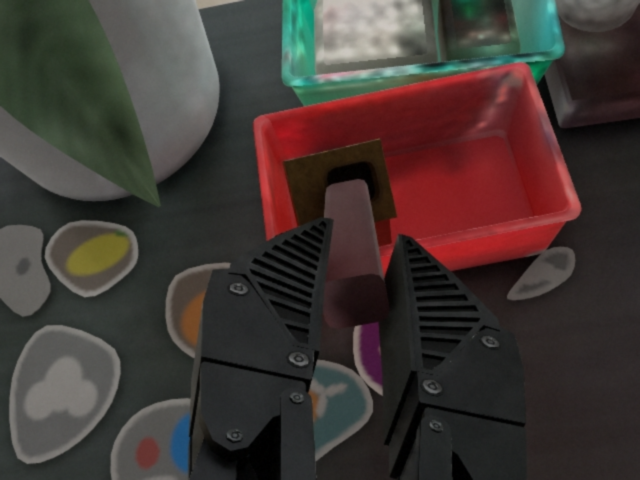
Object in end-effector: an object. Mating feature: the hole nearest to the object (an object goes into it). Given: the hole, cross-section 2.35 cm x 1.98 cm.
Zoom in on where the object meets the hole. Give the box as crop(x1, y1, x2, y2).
crop(280, 140, 410, 270)
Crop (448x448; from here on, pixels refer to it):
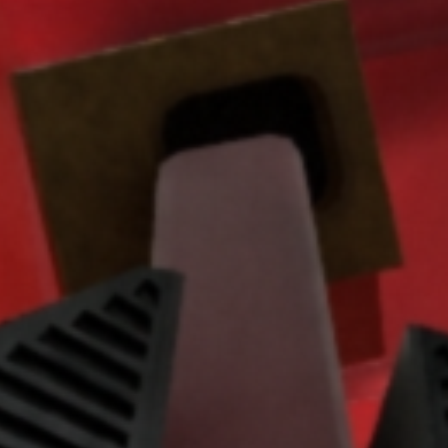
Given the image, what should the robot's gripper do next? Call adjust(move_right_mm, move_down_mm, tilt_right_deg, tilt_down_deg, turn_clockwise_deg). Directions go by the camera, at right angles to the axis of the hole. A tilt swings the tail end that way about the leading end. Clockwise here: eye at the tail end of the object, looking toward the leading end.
adjust(3.1, -5.9, 7, -14, -1)
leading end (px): [235, 199]
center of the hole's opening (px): [253, 155]
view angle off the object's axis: 16 degrees
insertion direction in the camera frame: [-0.11, -0.10, 0.99]
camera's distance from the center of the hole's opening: 29.5 cm
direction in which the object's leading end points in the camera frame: [0.03, -0.34, 0.94]
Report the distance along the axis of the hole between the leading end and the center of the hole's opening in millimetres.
Unclear when looking along the axis: about 0 to 13 mm. A look from the side would settle it.
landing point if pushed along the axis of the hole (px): [230, 198]
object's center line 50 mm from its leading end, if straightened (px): [302, 214]
